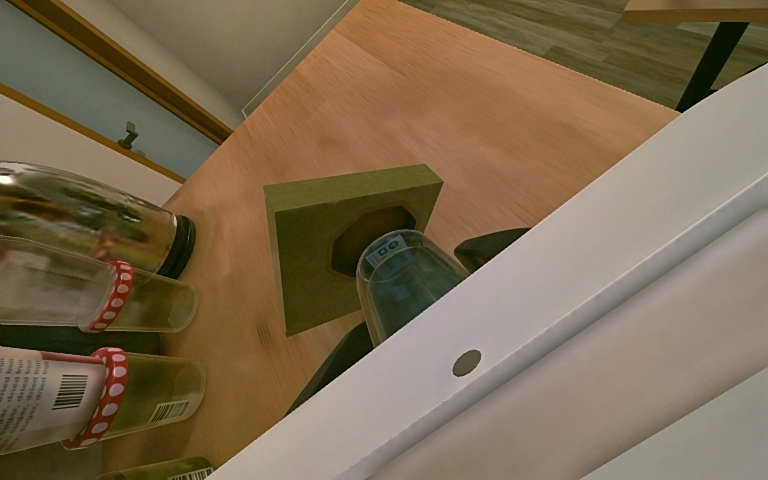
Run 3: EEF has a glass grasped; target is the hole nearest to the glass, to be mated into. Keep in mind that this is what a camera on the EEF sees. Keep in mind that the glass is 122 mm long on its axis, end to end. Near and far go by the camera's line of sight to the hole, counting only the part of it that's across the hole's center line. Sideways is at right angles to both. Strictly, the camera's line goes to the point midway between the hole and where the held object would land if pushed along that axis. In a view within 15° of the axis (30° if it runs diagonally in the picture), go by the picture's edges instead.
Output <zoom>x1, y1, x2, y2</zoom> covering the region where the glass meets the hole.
<zoom>270, 170, 470, 370</zoom>
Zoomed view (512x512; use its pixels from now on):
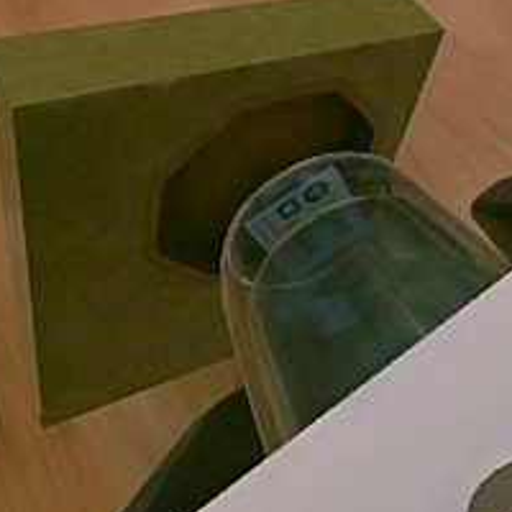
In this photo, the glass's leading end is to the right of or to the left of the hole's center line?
Right
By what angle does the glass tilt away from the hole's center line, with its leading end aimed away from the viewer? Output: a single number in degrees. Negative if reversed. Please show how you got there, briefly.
Leading end at (307, 223)
30 mm back along its center line: (367, 312)
If it were straight, that would be at (371, 315)
The difference has a component of 4.2 px toward the viewer
At about 1.67 px/mm, that's 4.2 / 1.67 = 2.5 mm
Its back end leans asin(2.5 / 30) = 5° that way, so its leading end points away from the viewer
=> 5
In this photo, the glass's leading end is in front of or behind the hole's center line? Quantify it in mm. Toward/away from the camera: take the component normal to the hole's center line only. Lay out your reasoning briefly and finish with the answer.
Leading end at (307, 223), hole at (269, 189)
Gap along the axis ≈ 4.3 mm
Pushed straight in, it lands at (299, 211)
Its miss has a component of 34.6 px away from the viewer
Scale that way ≈ 2.18 px/mm
Offset = 34.6 / 2.18 = 15.9 mm
=> 15.9 mm behind
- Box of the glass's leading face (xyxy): [220, 149, 388, 288]
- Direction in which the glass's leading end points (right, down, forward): [-0.44, -0.64, 0.62]
